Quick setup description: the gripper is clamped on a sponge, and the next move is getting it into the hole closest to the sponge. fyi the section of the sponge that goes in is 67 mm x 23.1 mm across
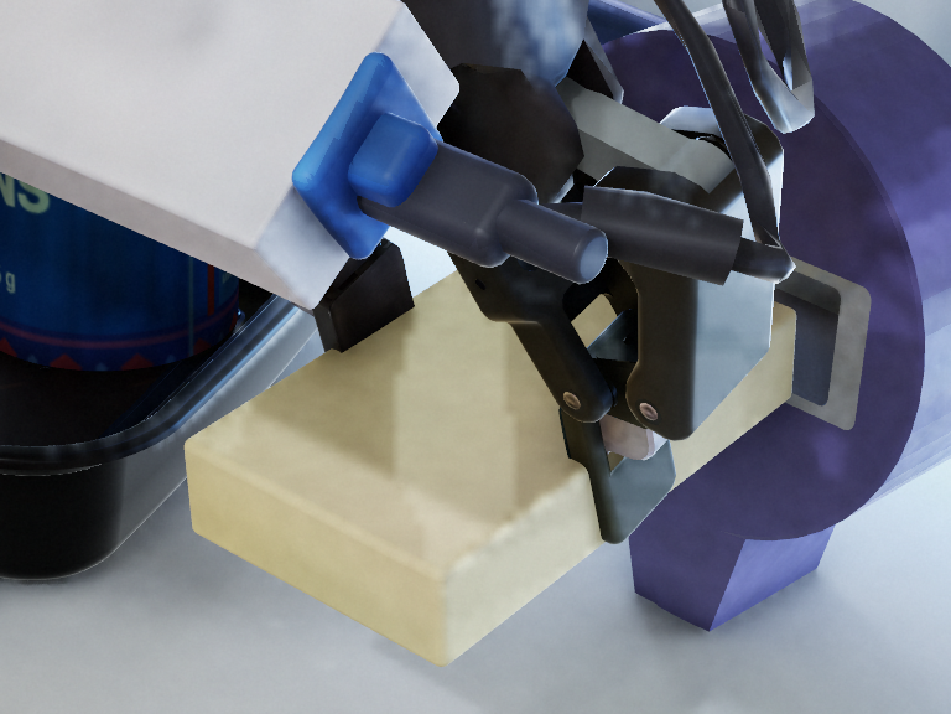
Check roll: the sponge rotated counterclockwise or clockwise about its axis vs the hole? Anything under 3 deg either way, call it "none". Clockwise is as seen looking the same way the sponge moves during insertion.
none
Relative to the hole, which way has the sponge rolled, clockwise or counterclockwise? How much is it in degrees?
clockwise, 1 deg
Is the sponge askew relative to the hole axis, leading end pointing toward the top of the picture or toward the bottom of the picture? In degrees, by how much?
up, 8 deg
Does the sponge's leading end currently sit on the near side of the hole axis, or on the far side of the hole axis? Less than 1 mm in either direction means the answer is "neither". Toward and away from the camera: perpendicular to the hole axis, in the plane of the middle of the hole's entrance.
far side
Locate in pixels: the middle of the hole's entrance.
(701, 292)
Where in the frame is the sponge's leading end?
(670, 300)
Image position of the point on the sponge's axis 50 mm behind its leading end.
(524, 402)
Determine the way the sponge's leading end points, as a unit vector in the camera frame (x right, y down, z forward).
[0.65, -0.43, 0.63]
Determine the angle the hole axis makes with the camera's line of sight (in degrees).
44 deg
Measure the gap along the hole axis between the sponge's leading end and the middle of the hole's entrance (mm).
4.3 mm
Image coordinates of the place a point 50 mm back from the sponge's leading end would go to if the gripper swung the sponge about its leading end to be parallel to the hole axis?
(512, 371)
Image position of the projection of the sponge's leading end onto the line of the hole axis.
(689, 297)
